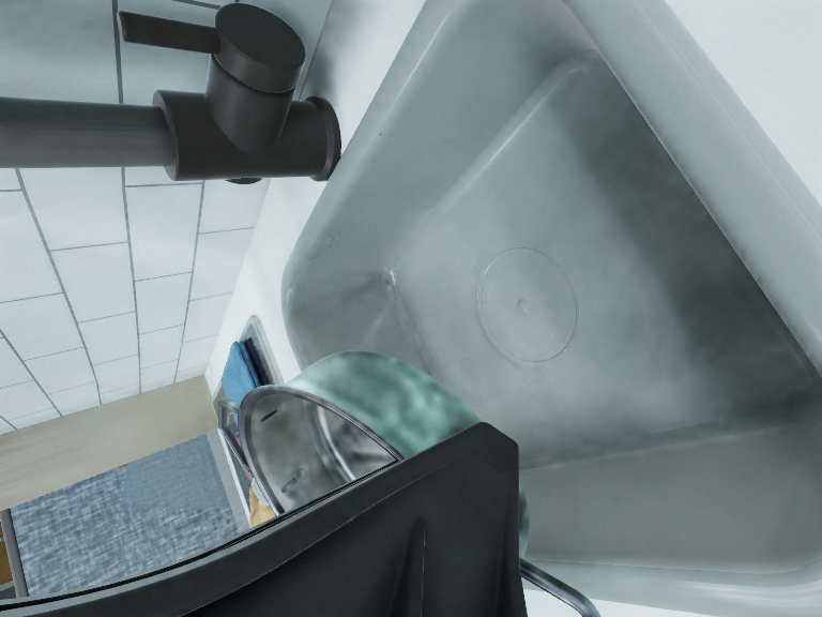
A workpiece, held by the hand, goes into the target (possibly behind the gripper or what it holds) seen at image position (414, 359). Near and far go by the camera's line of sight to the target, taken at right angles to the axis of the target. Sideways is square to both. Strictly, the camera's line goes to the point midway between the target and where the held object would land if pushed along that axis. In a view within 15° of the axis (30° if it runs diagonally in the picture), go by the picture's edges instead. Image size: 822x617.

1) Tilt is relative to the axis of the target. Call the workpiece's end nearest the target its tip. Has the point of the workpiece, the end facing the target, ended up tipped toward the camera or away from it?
Away from it

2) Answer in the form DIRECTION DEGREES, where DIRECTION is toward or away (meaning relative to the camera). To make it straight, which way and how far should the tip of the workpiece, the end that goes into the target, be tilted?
toward 5.6

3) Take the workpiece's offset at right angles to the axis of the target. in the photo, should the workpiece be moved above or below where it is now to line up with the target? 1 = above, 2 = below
1

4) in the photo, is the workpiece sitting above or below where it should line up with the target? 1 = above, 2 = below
2

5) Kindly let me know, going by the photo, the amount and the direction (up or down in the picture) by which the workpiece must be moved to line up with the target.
Up, 32 mm

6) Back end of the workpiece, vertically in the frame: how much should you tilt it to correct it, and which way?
16.4°, up

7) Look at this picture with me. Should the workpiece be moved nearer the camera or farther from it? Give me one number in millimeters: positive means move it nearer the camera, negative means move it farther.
-5 mm
